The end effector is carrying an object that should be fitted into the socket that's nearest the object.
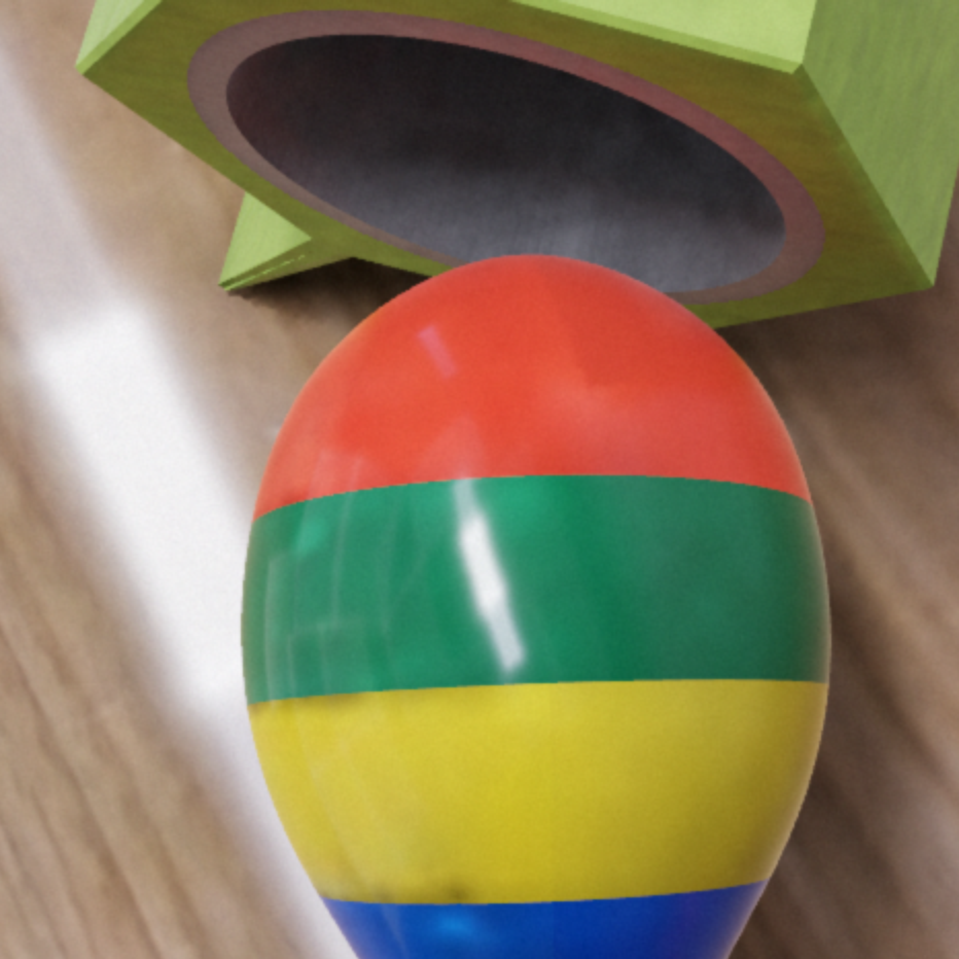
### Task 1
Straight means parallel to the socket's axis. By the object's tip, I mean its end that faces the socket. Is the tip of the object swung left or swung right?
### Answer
It's swung left.
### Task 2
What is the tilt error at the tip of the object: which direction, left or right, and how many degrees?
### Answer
Left, 15°
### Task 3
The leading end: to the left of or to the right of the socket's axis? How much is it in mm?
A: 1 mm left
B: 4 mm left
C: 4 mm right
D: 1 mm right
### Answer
C
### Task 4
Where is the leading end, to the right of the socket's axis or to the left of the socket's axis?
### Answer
Right
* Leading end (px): (526, 263)
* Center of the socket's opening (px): (506, 183)
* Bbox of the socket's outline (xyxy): [226, 34, 784, 291]
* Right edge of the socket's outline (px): (776, 258)
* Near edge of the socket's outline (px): (533, 61)
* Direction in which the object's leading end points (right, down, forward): [-0.03, -0.99, 0.17]
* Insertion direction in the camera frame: [0.23, -0.96, 0.18]
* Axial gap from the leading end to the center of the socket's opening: 7 mm
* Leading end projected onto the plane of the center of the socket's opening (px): (542, 202)
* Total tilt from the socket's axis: 15°
